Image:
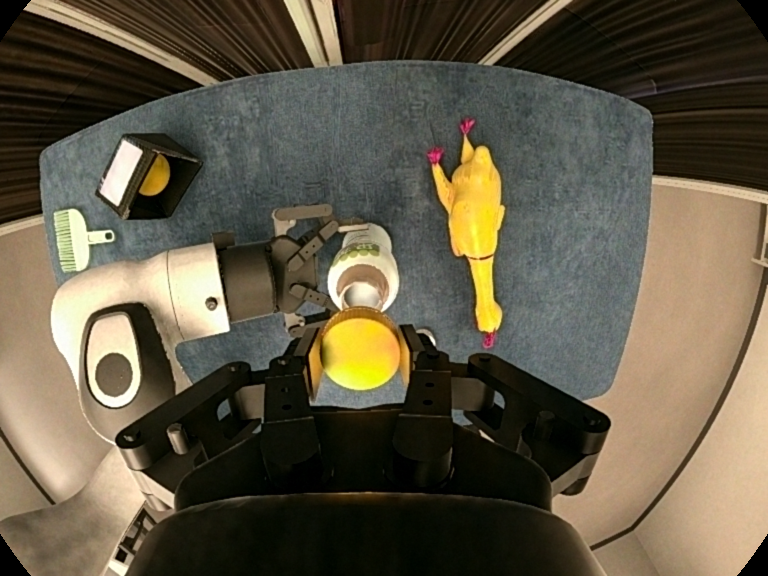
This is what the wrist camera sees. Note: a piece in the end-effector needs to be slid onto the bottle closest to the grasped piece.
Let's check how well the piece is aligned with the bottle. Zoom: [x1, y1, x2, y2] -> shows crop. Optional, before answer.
[230, 210, 440, 420]
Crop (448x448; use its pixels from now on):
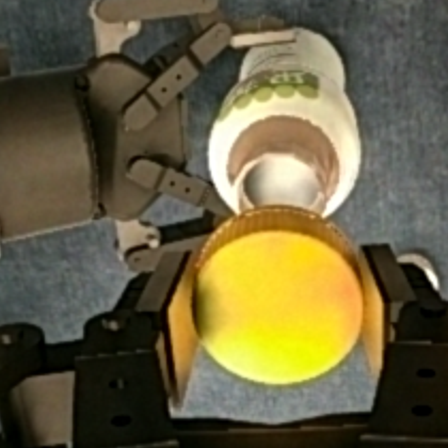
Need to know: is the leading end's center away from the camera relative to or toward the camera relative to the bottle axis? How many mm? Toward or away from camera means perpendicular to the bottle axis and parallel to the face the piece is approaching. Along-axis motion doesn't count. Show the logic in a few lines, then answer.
Leading end at (278, 280), bottle at (280, 197)
Gap along the axis ≈ 75.8 mm
Pushed straight on, it lands at (282, 174)
Its miss has a component of 23.4 px toward the camera
Scale that way ≈ 2.69 px/mm
Offset = 23.4 / 2.69 = 8.7 mm
Final answer: Toward, 8.7 mm
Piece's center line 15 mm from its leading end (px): (277, 309)
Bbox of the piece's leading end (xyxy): [197, 203, 358, 349]
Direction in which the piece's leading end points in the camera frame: [-0.06, -0.27, 0.96]
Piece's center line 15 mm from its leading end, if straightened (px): (277, 312)
